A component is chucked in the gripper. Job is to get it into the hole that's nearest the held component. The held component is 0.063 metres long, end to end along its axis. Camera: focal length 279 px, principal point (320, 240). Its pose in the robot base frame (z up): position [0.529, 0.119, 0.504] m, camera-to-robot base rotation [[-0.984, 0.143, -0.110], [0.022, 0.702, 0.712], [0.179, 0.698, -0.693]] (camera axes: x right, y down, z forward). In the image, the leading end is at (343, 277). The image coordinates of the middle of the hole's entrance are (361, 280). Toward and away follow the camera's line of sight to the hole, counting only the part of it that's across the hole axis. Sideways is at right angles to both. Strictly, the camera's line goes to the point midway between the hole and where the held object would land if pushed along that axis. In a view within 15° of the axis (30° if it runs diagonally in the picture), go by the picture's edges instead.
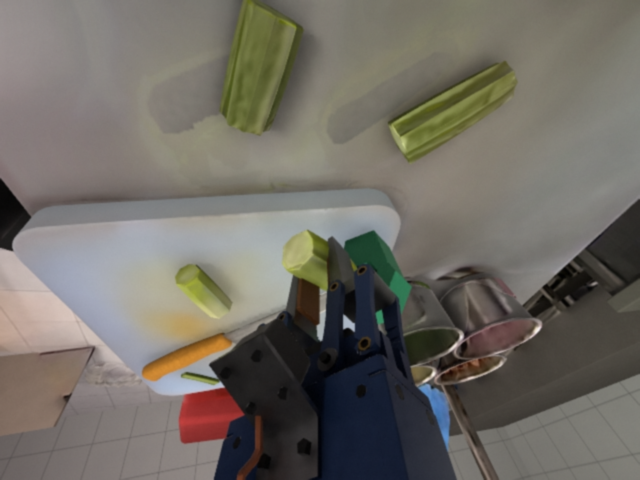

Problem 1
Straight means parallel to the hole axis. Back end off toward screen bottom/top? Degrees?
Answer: Toward screen bottom, 2.6°
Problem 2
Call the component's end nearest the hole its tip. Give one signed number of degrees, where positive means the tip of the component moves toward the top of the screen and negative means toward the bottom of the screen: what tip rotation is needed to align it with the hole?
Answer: -2.6
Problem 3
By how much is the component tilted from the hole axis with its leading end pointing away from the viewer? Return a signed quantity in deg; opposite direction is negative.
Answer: +6.0
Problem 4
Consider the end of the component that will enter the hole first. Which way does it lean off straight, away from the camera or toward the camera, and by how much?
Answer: Away from the camera, 6.0°
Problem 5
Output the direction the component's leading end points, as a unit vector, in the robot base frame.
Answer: [-0.57, 0.81, -0.11]
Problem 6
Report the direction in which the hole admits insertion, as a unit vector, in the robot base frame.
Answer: [-0.58, 0.81, 0.00]
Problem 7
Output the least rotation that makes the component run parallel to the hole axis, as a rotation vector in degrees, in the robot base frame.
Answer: [5, 4, 0]
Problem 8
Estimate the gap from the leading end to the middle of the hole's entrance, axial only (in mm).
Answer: 21.5
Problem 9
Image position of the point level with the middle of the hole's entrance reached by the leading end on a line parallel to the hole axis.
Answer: (356, 287)
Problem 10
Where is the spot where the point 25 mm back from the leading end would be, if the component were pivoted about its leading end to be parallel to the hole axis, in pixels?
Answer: (326, 265)
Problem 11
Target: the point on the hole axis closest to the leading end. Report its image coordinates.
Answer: (348, 270)
